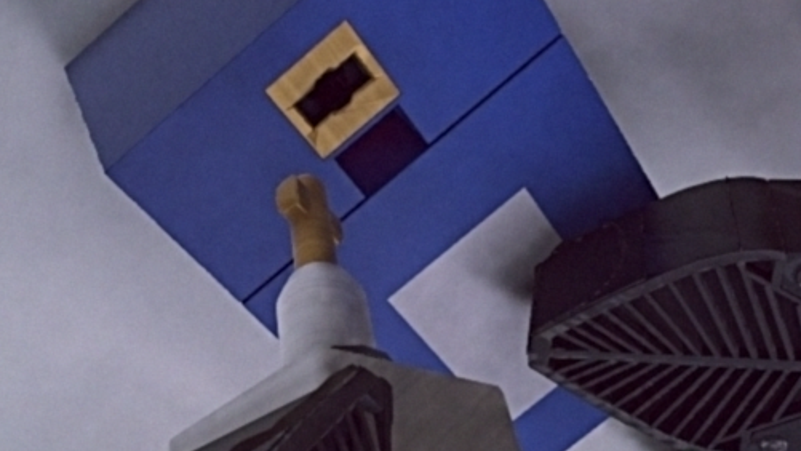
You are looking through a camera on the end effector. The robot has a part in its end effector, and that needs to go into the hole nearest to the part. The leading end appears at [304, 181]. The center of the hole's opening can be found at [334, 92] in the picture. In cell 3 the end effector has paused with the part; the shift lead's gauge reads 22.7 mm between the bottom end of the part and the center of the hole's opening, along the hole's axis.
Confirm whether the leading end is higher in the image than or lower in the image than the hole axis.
lower
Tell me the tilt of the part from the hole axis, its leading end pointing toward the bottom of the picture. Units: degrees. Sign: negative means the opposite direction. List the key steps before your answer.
Leading end at [304, 181]
30 mm back along its center line: [322, 311]
If it were straight, that would be at [377, 279]
The difference has a component of 27.7 px toward the bottom of the picture
At about 6.47 px/mm, that's 27.7 / 6.47 = 4.3 mm
Its rear end leans asin(4.3 / 30) = 8° that way, so its leading end points toward the top of the picture
So: -8
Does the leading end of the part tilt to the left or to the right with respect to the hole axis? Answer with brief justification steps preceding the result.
Leading end at [304, 181]
30 mm back along its center line: [322, 311]
If it were straight, that would be at [377, 279]
The difference has a component of 51.3 px to the left
At about 7.28 px/mm, that's 51.3 / 7.28 = 7.0 mm
Its rear end leans asin(7.0 / 30) = 13° that way, so its leading end points to the right
So: right
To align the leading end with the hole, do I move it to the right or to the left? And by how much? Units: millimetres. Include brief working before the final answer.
Leading end at [304, 181], hole at [334, 92]
Gap along the axis ≈ 22.7 mm
Pushed straight in, it lands at [262, 124]
Its miss has a component of 71.7 px to the left
Scale that way ≈ 5.61 px/mm
Offset = 71.7 / 5.61 = 12.8 mm
So: right, 12.8 mm
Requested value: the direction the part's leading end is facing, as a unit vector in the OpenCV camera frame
[-0.05, -0.65, 0.76]
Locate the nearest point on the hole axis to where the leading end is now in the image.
[384, 145]
